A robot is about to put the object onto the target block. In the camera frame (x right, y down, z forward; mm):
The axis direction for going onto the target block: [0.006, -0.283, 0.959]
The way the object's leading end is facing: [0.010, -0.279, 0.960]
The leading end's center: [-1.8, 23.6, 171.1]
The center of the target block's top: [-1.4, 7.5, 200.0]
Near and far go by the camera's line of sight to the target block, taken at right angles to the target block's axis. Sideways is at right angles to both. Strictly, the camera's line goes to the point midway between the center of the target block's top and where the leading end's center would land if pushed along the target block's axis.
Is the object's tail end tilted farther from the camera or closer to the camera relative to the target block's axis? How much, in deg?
0°
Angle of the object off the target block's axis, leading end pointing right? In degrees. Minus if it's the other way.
0
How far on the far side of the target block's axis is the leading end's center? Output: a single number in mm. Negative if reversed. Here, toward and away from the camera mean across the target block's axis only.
+7.3
